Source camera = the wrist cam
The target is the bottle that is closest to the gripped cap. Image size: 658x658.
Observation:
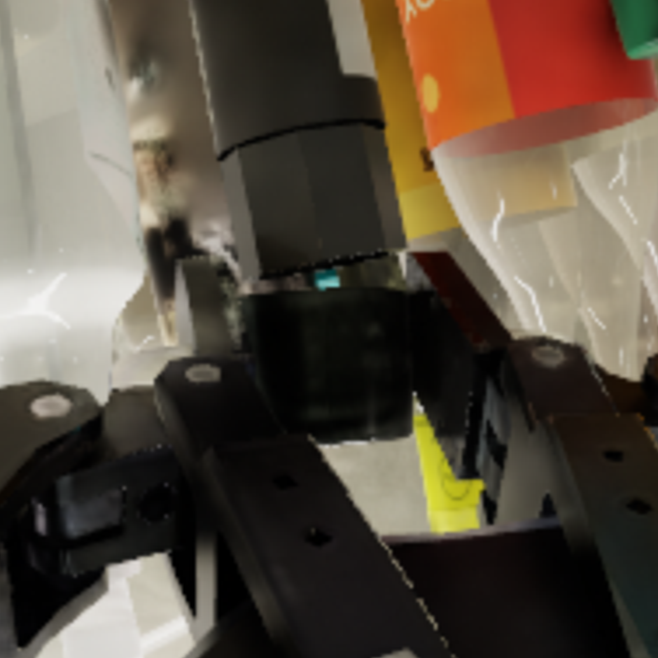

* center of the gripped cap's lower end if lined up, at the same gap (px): [330, 294]
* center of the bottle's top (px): [325, 265]
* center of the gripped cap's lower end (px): [309, 298]

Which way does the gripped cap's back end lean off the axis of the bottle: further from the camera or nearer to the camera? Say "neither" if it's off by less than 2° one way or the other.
nearer

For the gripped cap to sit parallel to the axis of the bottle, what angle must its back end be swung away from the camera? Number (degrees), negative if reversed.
+4
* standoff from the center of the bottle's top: 5 mm
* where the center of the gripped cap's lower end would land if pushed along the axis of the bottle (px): [303, 269]

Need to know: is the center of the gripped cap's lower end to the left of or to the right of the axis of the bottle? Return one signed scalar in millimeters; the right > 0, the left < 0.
-4

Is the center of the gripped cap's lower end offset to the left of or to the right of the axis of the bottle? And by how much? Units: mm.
left, 4 mm

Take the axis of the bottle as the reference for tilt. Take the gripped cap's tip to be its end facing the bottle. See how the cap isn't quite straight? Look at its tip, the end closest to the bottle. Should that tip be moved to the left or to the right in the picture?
Left

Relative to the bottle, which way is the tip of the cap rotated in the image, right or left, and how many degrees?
Right, 7 degrees
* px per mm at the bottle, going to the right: 5.9
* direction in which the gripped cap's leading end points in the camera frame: [-0.04, -0.98, 0.18]
